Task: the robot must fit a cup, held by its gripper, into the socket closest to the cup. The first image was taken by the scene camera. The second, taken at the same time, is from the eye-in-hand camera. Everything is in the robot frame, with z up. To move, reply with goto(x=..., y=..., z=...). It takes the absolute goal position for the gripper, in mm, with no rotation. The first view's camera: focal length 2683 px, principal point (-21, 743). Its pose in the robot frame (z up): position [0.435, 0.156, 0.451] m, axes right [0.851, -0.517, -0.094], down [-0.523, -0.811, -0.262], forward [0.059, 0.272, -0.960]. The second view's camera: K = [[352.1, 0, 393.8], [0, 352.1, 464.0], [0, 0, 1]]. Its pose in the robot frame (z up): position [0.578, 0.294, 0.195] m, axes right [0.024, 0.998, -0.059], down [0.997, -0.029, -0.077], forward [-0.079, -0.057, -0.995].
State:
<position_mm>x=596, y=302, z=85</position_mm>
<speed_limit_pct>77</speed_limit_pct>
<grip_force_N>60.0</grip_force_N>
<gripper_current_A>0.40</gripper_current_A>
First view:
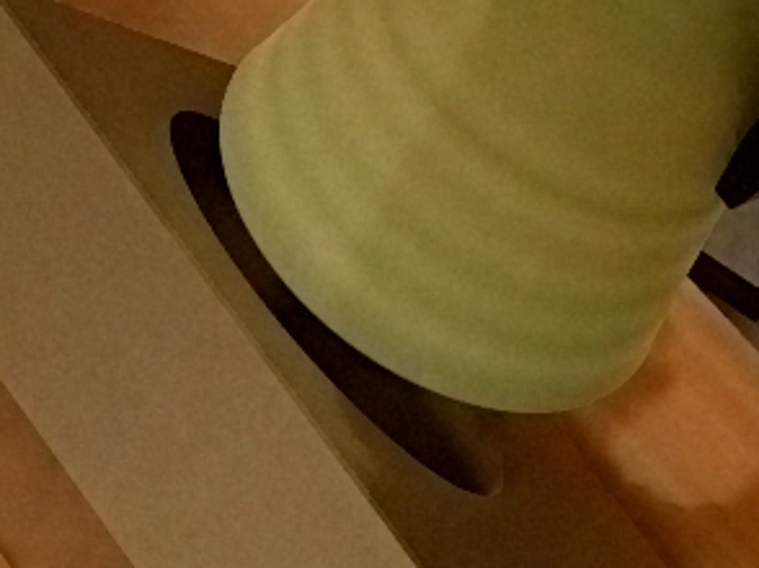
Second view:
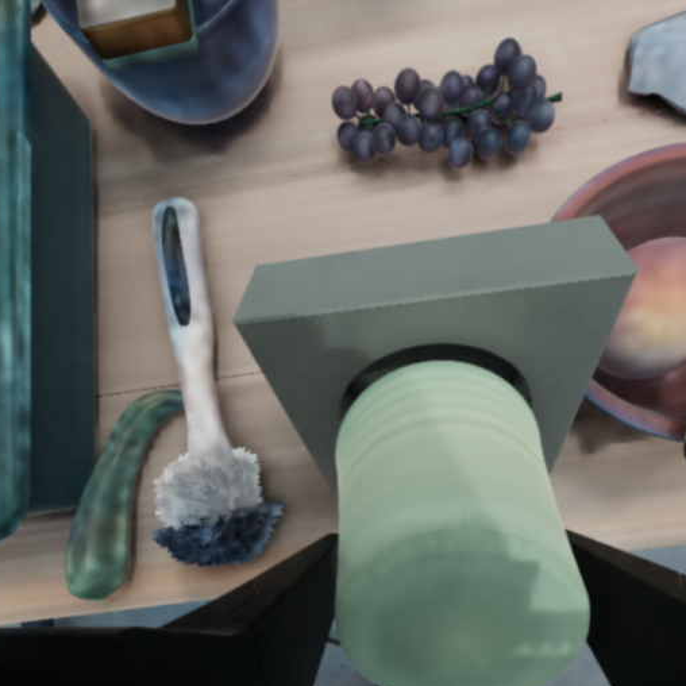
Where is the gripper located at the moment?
x=596, y=302, z=85
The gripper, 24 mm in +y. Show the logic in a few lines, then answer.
Now at x=596, y=302, z=85
Move by x=0, y=24, z=0
x: 596 + 0 = 596
y: 302 + 24 = 326
z: 85 + 0 = 85
Answer: goto(x=596, y=326, z=85)
